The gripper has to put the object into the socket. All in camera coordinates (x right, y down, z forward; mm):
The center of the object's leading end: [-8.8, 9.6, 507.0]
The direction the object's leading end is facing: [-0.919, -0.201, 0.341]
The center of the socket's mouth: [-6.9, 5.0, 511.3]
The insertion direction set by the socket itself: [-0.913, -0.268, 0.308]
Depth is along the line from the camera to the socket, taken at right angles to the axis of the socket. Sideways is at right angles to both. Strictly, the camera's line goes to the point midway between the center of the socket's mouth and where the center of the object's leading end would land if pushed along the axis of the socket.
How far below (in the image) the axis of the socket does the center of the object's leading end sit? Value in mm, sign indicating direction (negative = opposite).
5.0
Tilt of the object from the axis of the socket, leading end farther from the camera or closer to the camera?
Farther
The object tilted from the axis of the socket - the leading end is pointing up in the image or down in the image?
Down
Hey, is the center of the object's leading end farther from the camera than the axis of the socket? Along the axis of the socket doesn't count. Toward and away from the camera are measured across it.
No
